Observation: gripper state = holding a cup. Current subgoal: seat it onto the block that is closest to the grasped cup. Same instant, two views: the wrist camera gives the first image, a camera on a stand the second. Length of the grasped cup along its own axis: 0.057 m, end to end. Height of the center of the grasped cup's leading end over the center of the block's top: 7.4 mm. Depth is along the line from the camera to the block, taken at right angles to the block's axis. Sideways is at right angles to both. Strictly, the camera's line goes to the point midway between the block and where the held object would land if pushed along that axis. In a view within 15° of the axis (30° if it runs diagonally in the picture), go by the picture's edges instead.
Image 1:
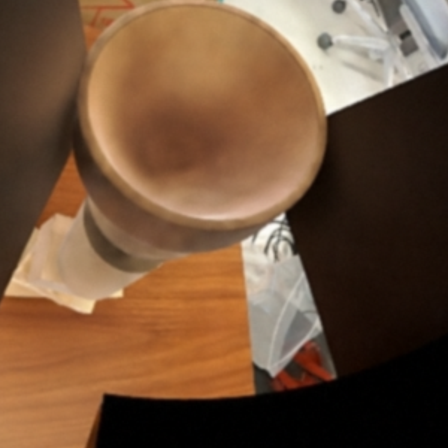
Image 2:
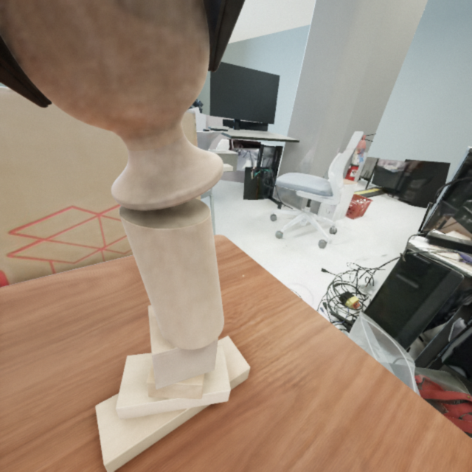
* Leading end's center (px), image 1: (158, 190)
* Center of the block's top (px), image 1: (133, 220)
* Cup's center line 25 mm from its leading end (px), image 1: (174, 162)
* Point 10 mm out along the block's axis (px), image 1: (149, 213)
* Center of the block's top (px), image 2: (167, 207)
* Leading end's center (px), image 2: (171, 180)
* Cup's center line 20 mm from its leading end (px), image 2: (150, 124)
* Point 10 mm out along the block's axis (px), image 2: (166, 180)
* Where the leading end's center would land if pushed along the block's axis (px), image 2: (171, 199)
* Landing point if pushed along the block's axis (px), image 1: (146, 197)
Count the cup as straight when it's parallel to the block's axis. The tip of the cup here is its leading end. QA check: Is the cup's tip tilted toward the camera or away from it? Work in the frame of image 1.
The tip is tilted 17.0° away from the camera.
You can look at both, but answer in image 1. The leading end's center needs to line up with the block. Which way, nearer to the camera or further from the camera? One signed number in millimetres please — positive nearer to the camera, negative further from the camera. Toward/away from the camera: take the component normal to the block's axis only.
8
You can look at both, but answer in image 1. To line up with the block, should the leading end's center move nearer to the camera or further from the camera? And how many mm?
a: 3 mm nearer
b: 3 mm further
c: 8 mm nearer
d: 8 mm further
c
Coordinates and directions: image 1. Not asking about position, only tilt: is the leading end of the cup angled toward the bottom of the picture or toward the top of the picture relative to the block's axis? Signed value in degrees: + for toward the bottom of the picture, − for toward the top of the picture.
8.9
